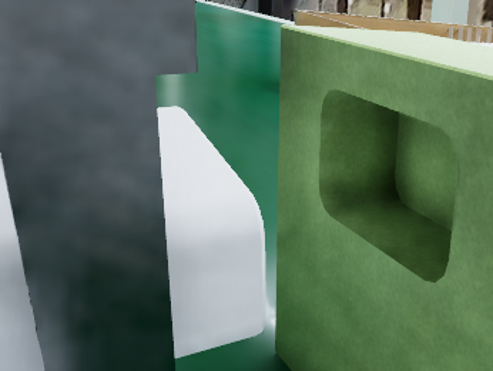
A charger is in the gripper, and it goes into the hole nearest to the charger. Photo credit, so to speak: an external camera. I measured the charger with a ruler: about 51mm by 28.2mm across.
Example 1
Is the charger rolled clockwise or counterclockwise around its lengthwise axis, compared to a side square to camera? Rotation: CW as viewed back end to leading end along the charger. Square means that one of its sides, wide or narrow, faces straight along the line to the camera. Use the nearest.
clockwise

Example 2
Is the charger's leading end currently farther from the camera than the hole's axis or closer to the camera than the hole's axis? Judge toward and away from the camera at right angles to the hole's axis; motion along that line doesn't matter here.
farther

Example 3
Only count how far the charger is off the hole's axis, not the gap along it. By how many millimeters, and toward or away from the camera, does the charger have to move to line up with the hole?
12.6 mm toward the camera.

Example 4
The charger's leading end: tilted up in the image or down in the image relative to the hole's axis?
up

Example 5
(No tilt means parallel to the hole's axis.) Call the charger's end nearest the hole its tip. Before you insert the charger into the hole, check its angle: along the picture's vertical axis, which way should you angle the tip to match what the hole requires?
Down

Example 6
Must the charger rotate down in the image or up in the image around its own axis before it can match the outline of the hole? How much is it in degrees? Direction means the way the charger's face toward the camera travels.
9° up

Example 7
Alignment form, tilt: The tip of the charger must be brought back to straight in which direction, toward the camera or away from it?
The tip must be brought back 3° away from the camera.

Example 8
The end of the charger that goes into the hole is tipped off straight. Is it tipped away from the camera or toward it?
toward

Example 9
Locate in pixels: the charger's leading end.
[218, 211]

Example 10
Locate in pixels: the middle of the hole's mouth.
[377, 177]

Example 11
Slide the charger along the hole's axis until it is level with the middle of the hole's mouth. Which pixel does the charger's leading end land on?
[349, 197]
